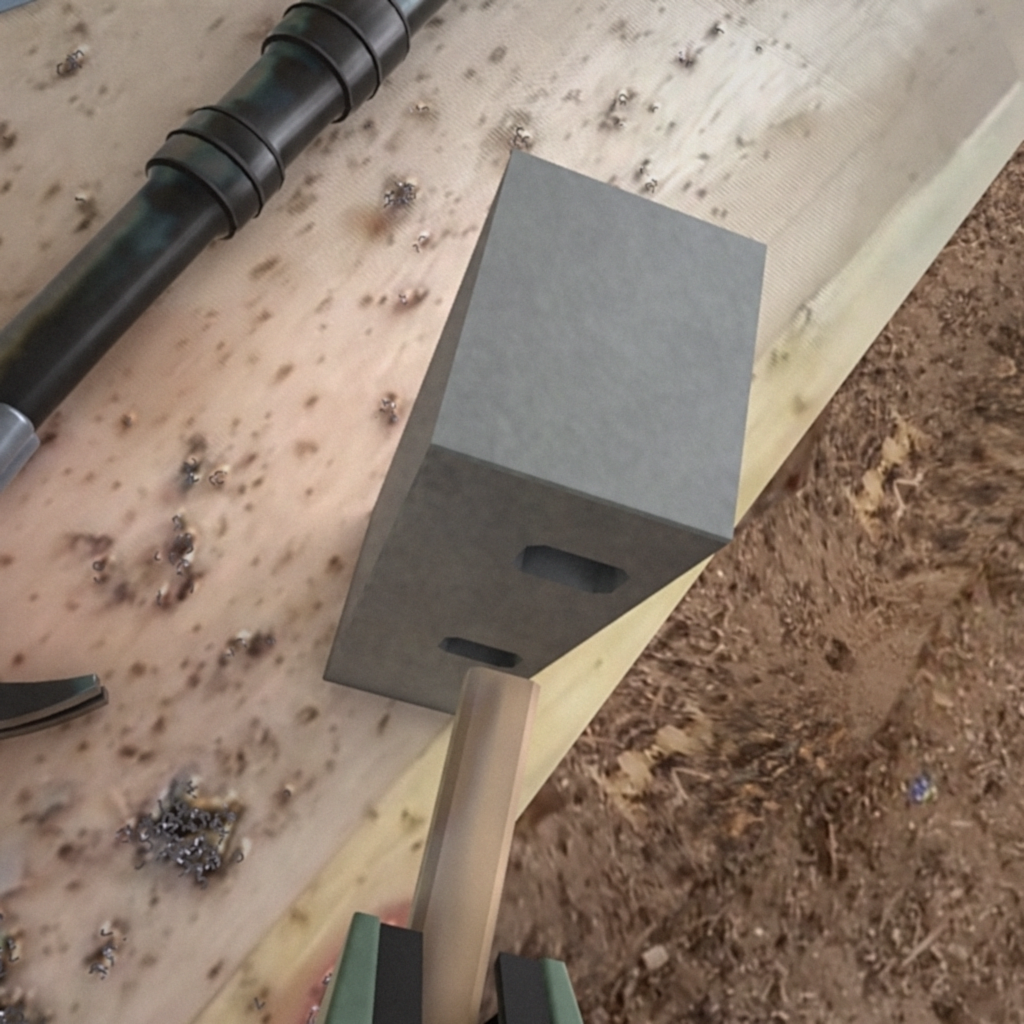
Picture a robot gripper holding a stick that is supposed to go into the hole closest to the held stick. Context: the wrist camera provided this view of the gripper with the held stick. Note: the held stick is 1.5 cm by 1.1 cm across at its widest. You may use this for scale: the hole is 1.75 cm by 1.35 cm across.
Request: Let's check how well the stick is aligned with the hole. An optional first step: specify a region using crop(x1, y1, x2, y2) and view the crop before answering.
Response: crop(230, 564, 690, 1024)
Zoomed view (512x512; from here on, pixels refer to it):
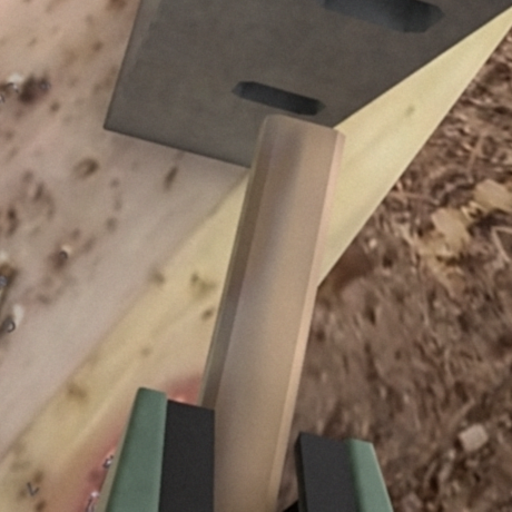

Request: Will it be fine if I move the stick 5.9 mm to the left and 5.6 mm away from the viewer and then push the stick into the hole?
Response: No. Swing the stick's back end 3.5° away from the viewer, pivoting on its leading end. Turn it 3.3° clockwise, as seen from its back end. Then make that move, and push it straight in.

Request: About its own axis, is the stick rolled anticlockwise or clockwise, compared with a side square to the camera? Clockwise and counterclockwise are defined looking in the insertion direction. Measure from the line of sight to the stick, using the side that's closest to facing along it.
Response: clockwise
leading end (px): x=302, y=130
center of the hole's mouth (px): x=278, y=98
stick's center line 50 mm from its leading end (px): x=241, y=419
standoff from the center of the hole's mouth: 6.4 mm
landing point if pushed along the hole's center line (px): x=310, y=97
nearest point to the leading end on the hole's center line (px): x=270, y=130
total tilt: 3.5°
